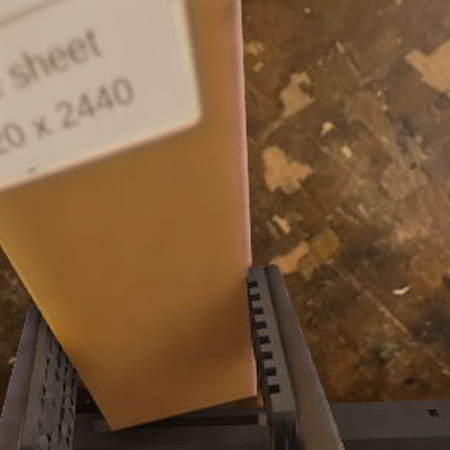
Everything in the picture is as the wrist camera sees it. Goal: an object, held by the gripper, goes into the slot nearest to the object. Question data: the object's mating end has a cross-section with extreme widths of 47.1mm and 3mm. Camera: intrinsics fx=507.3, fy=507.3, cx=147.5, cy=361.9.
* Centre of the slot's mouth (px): [184, 422]
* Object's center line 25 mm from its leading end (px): [170, 368]
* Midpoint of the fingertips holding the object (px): [157, 320]
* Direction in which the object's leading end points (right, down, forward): [0.20, 0.55, 0.81]
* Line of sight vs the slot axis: 40 deg
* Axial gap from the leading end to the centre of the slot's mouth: 6 mm
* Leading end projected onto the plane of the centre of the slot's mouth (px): [184, 422]
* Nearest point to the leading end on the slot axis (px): [183, 410]

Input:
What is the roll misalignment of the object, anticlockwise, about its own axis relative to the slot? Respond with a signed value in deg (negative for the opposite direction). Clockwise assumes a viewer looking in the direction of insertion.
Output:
9

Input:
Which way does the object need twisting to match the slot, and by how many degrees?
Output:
Clockwise, 9°

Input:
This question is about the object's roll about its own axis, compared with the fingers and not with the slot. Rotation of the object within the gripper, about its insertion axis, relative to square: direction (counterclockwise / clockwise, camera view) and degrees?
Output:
counterclockwise, 8°

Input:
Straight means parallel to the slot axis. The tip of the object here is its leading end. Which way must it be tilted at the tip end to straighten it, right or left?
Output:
left

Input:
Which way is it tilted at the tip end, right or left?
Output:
right

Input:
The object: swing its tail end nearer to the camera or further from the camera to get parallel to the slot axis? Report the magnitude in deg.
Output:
13 deg further

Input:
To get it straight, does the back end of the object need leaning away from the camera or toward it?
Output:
Away from the camera
